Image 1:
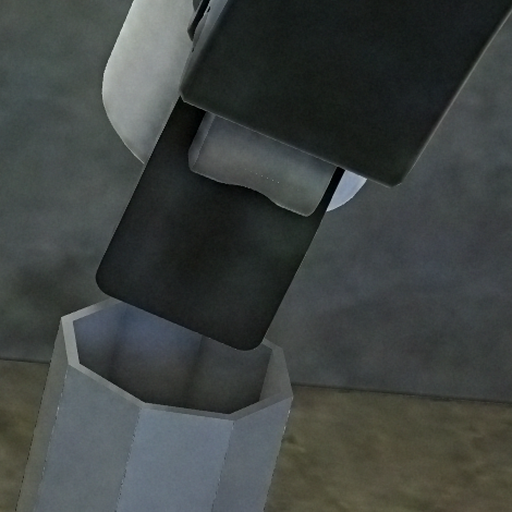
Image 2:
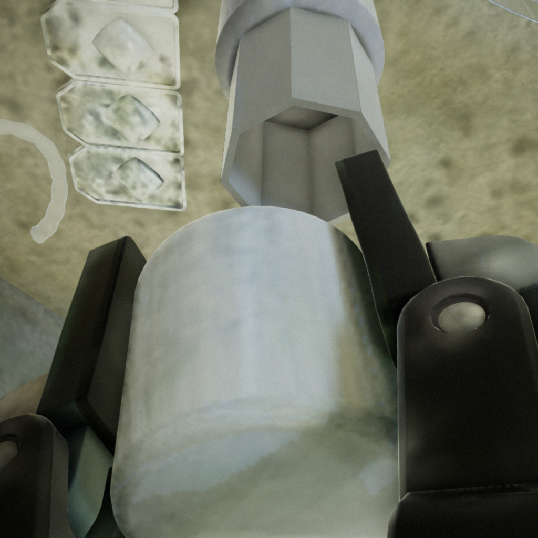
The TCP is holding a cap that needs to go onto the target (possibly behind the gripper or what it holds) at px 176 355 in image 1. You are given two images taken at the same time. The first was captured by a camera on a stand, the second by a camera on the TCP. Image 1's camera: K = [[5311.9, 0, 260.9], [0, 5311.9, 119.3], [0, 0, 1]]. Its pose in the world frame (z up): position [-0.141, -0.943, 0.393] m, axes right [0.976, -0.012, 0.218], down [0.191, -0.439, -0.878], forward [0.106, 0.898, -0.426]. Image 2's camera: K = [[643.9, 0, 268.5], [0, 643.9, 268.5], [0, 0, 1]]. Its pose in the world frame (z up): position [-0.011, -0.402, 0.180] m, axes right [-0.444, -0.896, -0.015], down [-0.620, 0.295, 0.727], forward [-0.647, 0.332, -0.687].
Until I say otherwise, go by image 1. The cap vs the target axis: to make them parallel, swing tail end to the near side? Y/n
no

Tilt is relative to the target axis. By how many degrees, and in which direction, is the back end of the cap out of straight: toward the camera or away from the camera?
7°, toward the camera

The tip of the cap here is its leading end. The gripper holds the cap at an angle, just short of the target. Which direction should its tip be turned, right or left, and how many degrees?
Right, 8 degrees

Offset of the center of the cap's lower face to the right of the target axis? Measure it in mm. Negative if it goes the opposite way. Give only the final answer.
0.0

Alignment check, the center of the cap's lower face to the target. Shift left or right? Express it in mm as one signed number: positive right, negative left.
0.0

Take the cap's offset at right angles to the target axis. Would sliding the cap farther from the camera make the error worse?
Yes

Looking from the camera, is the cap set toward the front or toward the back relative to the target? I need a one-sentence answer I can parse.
It is set toward the back.
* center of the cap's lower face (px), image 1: (231, 134)
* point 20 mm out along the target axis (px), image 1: (211, 213)
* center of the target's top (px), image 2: (303, 172)
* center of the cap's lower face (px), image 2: (255, 297)
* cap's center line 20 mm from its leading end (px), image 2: (261, 398)
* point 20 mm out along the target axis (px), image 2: (306, 253)
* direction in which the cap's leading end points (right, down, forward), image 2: [-0.05, -0.60, 0.80]
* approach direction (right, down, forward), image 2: [0.02, -0.73, 0.69]
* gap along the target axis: 26.8 mm
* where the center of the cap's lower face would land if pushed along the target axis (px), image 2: (260, 184)
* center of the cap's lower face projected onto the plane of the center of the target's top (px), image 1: (184, 325)
